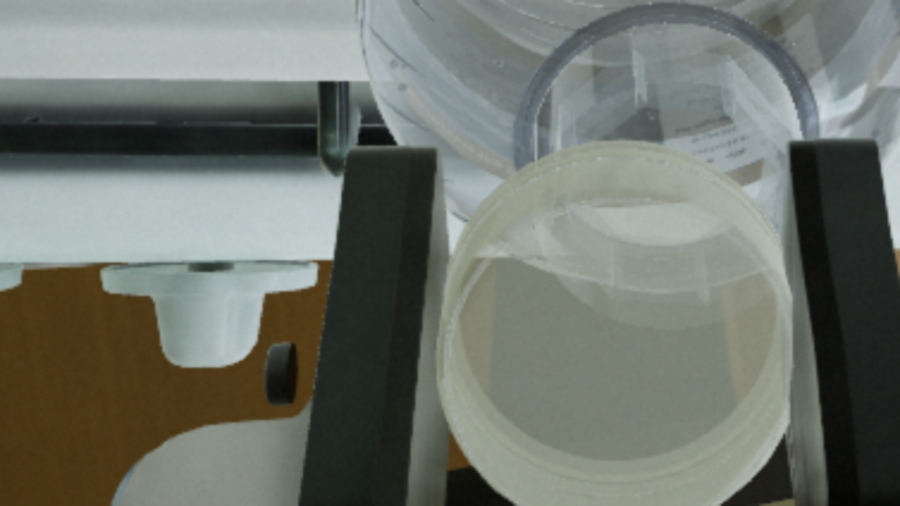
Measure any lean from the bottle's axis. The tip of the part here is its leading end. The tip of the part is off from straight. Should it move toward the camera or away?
toward

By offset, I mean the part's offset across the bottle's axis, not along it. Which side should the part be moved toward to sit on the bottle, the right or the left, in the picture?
right

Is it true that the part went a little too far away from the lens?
No

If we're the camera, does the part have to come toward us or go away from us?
away from us
